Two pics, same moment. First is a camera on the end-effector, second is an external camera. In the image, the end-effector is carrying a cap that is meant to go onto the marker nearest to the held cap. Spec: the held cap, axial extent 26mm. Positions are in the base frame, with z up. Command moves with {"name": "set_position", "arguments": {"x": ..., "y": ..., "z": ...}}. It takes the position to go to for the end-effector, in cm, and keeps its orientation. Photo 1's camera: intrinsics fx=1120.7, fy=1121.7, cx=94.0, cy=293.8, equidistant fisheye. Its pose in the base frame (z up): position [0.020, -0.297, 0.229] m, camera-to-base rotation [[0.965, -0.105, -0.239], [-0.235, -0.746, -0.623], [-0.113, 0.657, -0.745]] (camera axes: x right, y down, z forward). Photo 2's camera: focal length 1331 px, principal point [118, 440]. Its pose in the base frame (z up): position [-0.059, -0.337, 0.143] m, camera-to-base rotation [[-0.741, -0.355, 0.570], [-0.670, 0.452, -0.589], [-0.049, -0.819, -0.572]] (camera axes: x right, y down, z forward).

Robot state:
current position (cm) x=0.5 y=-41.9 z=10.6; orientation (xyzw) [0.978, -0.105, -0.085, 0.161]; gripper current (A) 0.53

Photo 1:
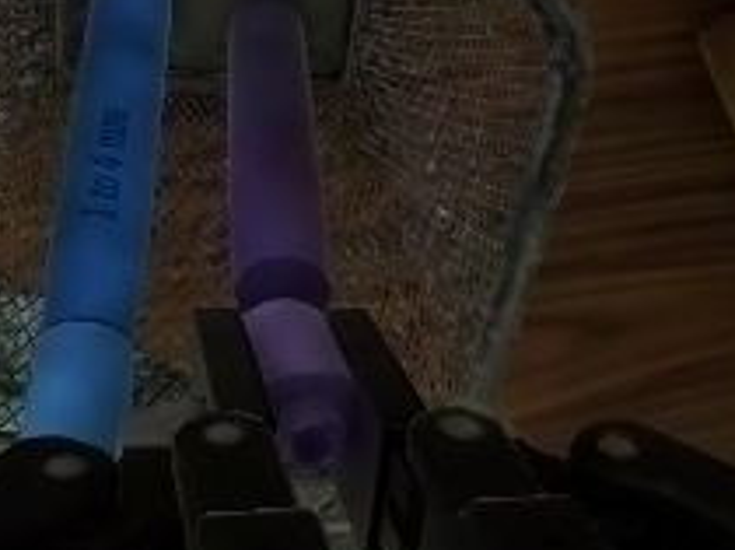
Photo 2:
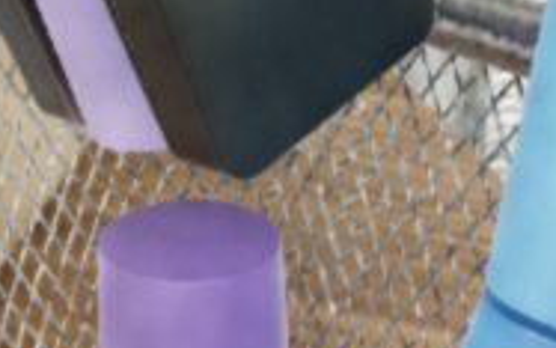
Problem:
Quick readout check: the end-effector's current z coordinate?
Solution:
10.6
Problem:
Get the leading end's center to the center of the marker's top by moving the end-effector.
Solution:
{"name": "set_position", "arguments": {"x": 0.5, "y": -41.9, "z": 9.5}}
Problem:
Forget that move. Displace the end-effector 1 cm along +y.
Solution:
{"name": "set_position", "arguments": {"x": 0.5, "y": -40.9, "z": 10.6}}
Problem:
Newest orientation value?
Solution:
[0.978, -0.105, -0.085, 0.161]
